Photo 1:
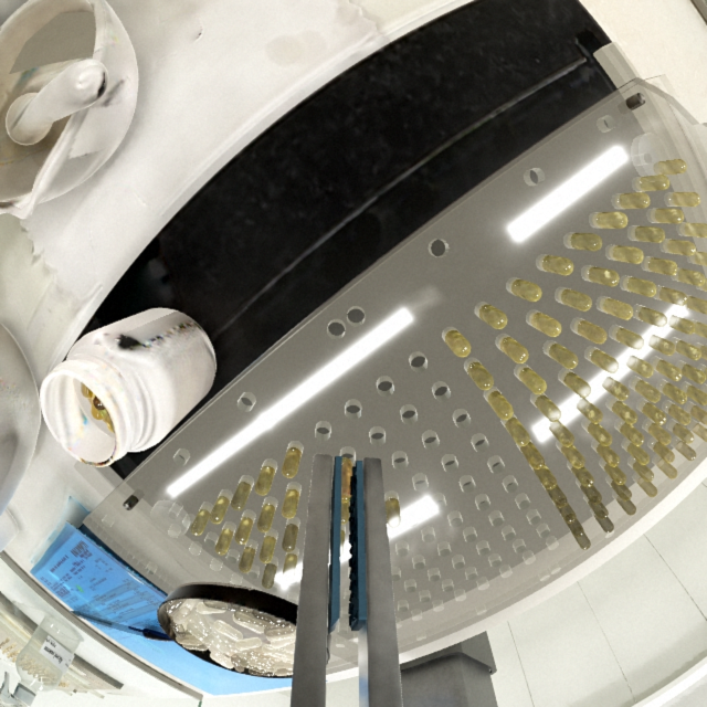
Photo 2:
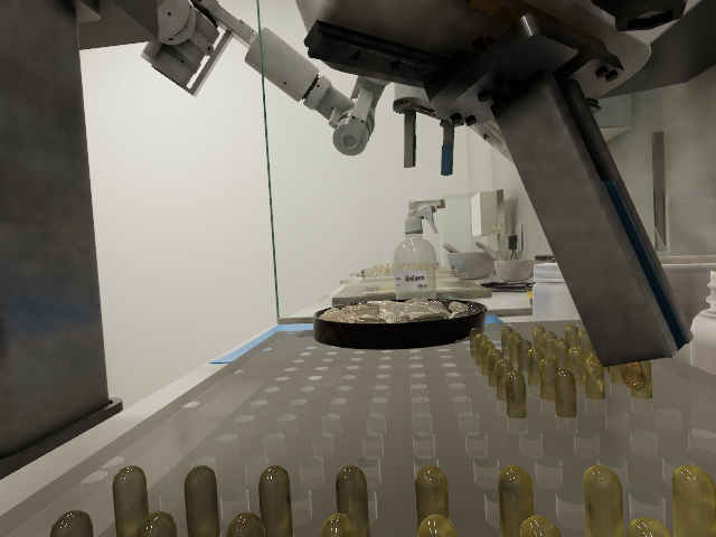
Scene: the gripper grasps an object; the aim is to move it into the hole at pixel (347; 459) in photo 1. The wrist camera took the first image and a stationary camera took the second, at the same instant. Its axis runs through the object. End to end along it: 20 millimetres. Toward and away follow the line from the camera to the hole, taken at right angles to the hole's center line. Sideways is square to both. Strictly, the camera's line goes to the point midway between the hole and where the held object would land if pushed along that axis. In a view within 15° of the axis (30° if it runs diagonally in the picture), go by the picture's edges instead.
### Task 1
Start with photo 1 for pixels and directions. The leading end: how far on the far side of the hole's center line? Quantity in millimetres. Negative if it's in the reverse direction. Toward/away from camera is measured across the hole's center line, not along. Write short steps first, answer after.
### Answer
Photo 1: leading end at (344, 459), hole at (347, 459)
Photo 2: leading end at (637, 390), hole at (616, 413)
Let g be the gap along the axis, d the offset away from photo 1's camera, and s the offset to the right in photo 1
s ≈ -1.0 mm
In photo 1 it looks -0.1 mm out along the axis: 0.57 g + 0.82 d = -0.1
In photo 2 it looks 7.6 mm out along the axis: 0.94 g + 0.1 d - 0.32 s = 7.6
Solving: g = 8.4 mm, d = -5.9 mm
Final answer: -5.9
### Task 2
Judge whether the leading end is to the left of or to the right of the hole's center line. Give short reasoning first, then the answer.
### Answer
Leading end at (344, 459), hole at (347, 459)
Gap along the axis ≈ 8.4 mm
Pushed straight in, it lands at (345, 447)
Its miss has a component of 2.5 px left
Scale that way ≈ 2.5 px/mm
Offset = 2.5 / 2.5 = 1.0 mm
Final answer: Left
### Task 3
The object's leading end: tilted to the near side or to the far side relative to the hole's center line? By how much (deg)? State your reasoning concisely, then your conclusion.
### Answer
If it were straight, the object would be seen about 34° from end-on
It's seen about 49° from end-on
Its rear end leans 49 - 34 = 15° to the far side, so its leading end points to the near side
Final answer: 15° to the near side
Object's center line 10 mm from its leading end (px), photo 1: (343, 480)
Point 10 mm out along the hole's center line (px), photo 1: (346, 474)
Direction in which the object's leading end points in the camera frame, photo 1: [0.02, -0.53, 0.85]
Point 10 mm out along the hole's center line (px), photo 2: (615, 382)
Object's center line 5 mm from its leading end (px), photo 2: (632, 374)
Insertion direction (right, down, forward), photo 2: [0.06, 1.00, 0.04]
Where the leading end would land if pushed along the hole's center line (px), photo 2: (638, 417)
